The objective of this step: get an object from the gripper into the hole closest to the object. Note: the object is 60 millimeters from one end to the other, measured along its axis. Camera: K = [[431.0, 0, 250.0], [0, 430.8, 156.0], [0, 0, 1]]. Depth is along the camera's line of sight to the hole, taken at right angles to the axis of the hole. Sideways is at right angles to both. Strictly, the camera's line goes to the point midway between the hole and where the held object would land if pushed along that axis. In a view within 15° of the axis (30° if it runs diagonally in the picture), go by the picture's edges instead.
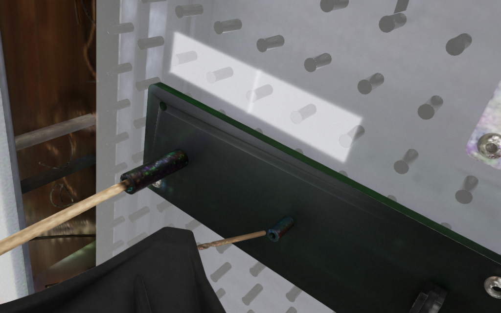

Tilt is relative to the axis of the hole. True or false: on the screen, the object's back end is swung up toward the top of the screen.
True

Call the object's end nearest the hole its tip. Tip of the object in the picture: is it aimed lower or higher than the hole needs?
lower

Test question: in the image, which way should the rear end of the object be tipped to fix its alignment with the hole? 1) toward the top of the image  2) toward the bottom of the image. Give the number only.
2

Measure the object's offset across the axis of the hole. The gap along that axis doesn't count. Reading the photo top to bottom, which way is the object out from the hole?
Toward the top

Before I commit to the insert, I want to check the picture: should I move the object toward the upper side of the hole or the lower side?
Move it toward the lower side in the picture.
